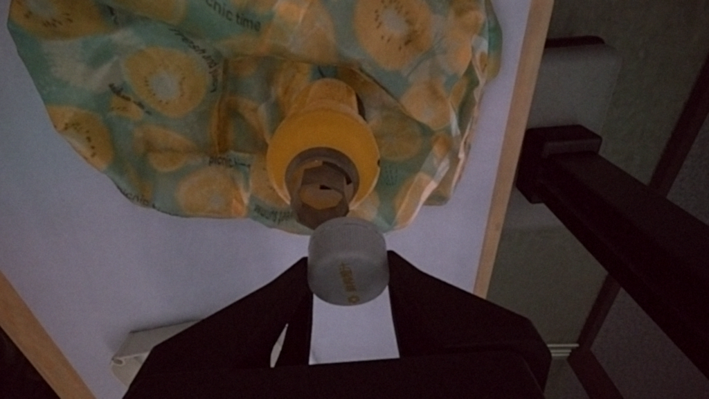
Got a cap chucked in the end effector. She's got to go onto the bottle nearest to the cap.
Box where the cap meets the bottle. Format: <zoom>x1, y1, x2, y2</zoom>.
<zoom>250, 140, 420, 310</zoom>
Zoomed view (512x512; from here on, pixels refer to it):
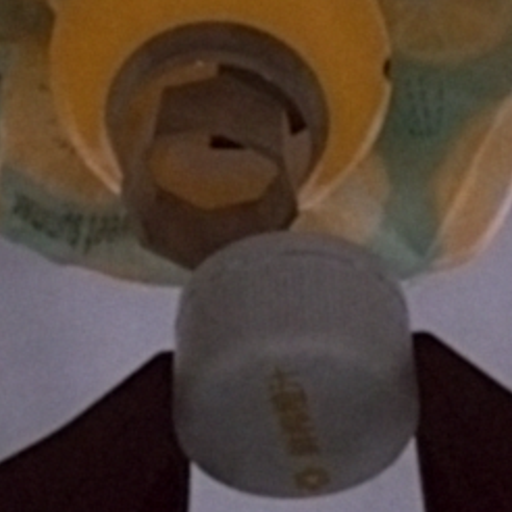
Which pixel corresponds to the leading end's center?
(291, 316)
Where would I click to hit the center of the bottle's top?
(210, 203)
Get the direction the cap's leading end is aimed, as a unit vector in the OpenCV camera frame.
[-0.06, -0.62, 0.78]
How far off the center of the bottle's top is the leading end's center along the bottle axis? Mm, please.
16.0 mm
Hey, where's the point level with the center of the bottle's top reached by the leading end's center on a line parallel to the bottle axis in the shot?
(290, 248)
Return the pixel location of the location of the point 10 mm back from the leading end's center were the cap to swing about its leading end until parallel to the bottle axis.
(293, 365)
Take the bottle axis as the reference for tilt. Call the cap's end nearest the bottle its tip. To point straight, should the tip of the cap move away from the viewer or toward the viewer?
away
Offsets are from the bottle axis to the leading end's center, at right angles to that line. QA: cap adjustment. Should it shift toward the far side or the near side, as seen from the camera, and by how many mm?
Near side, 7.4 mm
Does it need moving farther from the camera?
No.
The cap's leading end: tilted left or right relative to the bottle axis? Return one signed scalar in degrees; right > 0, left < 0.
-1.7
